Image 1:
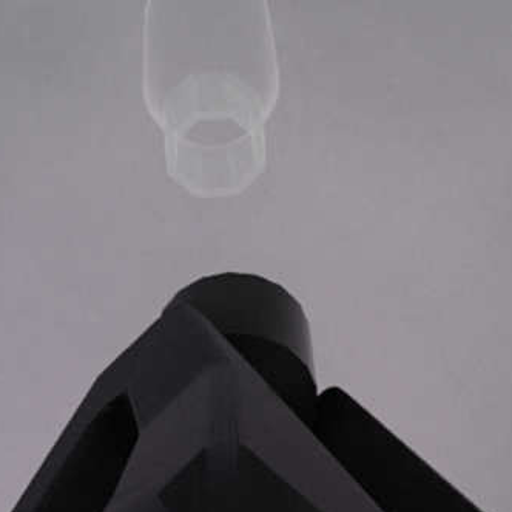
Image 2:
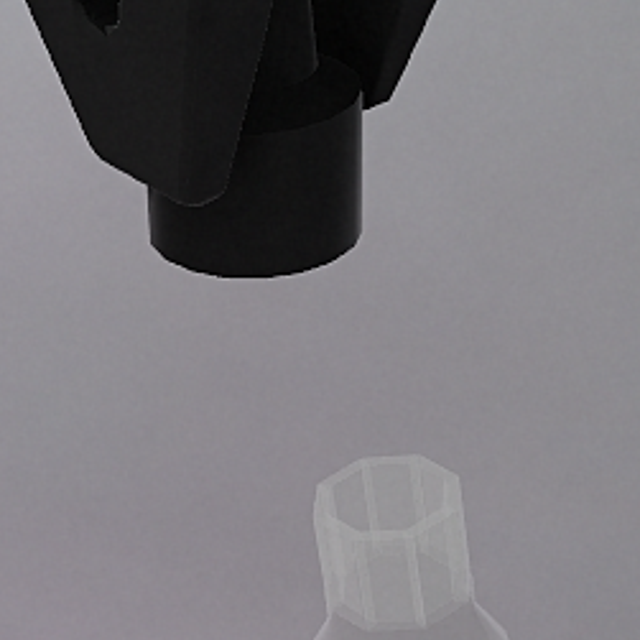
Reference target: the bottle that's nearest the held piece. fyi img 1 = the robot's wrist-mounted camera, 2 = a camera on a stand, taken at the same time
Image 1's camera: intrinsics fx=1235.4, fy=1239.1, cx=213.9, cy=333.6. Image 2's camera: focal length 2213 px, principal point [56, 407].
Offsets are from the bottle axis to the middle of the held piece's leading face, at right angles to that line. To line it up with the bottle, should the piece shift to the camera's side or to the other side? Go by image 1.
the camera's side
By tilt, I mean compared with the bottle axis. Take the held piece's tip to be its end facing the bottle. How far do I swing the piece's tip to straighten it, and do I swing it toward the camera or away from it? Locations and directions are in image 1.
6°, toward the camera
